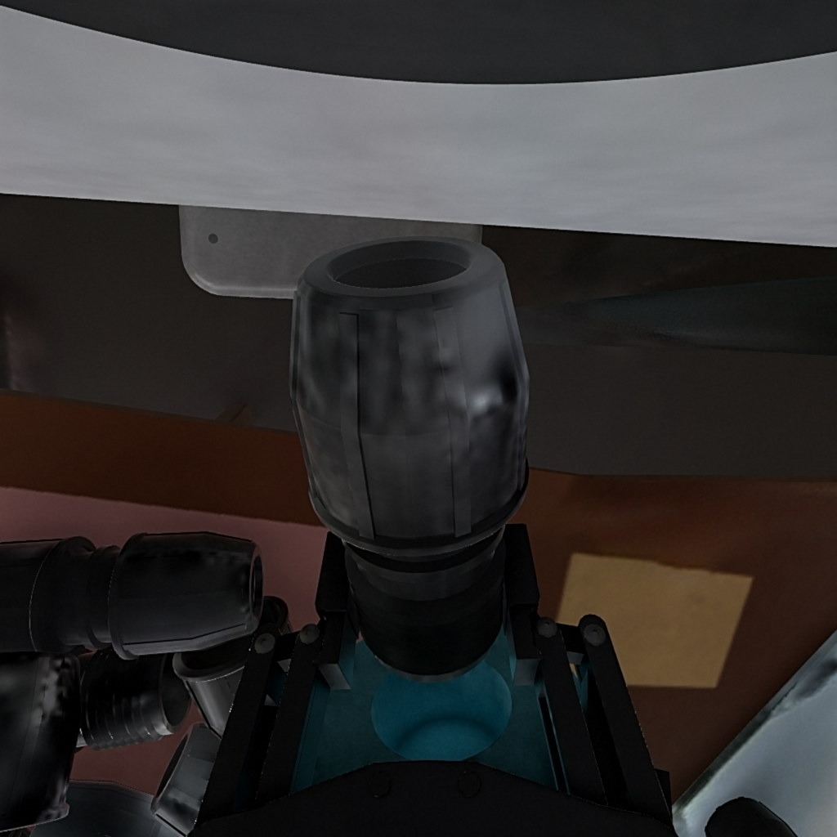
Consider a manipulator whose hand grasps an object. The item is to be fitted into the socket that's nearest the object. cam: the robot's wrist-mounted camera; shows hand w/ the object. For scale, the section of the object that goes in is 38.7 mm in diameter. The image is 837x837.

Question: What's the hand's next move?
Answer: Tilt the object's rear end 20° away from the camera, pivoting on its leading end. Move the object 0.1 cm away from the camera. Then push it straight in.

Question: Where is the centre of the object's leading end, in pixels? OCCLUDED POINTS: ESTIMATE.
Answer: [430, 617]

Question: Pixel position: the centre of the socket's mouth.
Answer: [440, 701]

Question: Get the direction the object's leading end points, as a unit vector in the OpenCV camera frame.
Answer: [0.07, 0.83, 0.56]

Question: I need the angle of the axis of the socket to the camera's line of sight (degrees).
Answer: 47°

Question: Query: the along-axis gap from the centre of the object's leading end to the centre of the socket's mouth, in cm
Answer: 2.8 cm

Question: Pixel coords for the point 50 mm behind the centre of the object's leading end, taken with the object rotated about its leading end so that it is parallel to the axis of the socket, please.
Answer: [410, 442]

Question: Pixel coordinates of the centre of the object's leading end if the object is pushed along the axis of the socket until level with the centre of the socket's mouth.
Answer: [440, 702]

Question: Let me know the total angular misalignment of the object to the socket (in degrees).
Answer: 20°
